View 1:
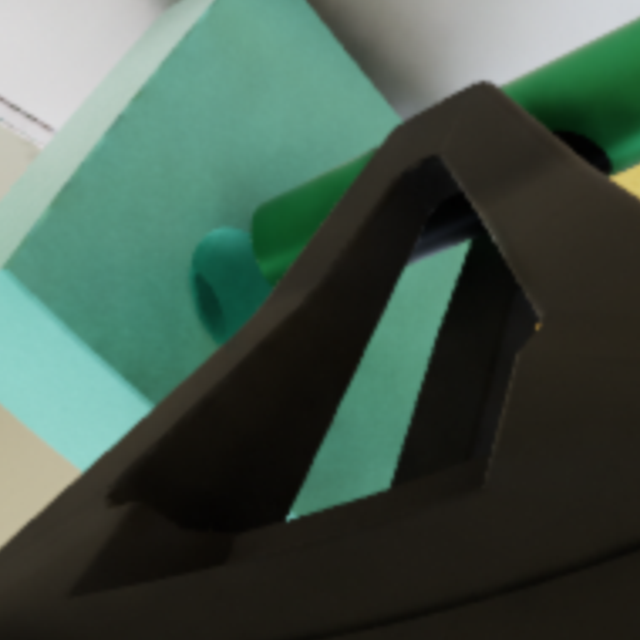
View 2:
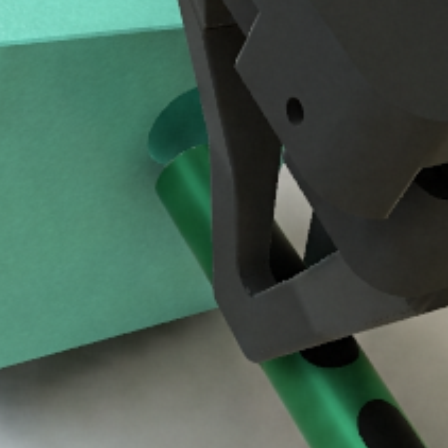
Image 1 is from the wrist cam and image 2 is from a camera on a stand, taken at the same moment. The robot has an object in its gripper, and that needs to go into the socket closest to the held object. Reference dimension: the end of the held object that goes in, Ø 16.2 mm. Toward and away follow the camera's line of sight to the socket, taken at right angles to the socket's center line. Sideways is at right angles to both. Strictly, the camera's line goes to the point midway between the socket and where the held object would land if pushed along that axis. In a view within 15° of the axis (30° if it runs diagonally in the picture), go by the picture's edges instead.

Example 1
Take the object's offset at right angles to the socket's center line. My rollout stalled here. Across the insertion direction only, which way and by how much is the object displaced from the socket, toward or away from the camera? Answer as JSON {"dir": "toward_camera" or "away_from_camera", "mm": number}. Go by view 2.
{"dir": "away_from_camera", "mm": 5}
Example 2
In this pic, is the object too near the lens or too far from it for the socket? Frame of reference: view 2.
Too far
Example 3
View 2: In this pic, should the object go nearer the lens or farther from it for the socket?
Nearer
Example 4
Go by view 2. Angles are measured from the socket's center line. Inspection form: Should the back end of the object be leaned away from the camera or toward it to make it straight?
The back end should be leaned 3° toward the camera.
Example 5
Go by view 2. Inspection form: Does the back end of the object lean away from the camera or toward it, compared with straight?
The back end leans 3° away from the camera.
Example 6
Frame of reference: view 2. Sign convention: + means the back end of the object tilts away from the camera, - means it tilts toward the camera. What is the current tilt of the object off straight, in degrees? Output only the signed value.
+3
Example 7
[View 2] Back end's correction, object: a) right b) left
a
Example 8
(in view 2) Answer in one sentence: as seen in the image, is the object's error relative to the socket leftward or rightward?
Its error is leftward.
